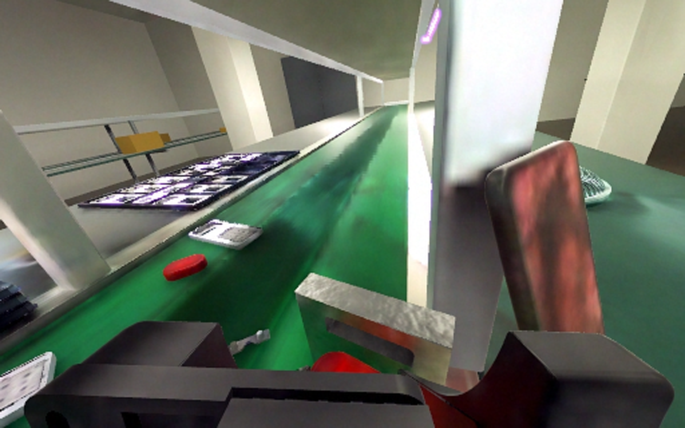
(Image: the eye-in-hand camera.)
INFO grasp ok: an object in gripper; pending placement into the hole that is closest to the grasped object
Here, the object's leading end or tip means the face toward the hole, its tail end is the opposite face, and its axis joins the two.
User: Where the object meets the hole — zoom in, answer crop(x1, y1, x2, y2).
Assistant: crop(290, 228, 490, 428)
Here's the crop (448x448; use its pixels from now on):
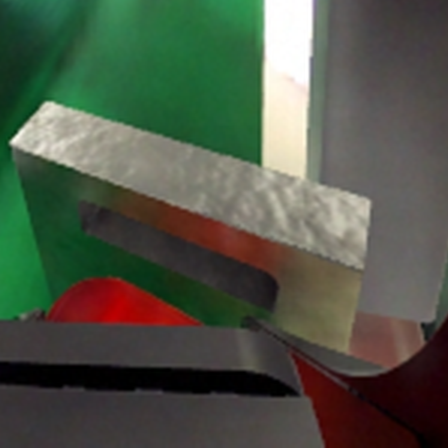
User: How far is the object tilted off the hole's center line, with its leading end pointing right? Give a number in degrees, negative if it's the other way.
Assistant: 1
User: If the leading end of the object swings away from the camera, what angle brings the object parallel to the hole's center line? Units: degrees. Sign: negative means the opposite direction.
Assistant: 0
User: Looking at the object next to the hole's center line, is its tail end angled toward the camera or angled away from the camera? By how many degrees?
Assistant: 0 degrees
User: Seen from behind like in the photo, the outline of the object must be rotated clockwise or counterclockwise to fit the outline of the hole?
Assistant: counterclockwise
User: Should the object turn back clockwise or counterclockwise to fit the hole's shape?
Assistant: counterclockwise
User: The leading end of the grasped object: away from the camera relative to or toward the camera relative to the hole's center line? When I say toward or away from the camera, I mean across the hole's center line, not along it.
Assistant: Away
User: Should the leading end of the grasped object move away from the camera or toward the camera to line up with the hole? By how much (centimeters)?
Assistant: 1.22 cm toward
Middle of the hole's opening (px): [169, 251]
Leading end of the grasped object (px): [169, 313]
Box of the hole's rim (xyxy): [77, 200, 278, 308]
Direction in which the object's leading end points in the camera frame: [0.47, -0.44, 0.77]
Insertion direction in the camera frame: [0.46, -0.45, 0.77]
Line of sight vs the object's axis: 64 degrees
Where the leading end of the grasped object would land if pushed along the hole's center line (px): [180, 285]
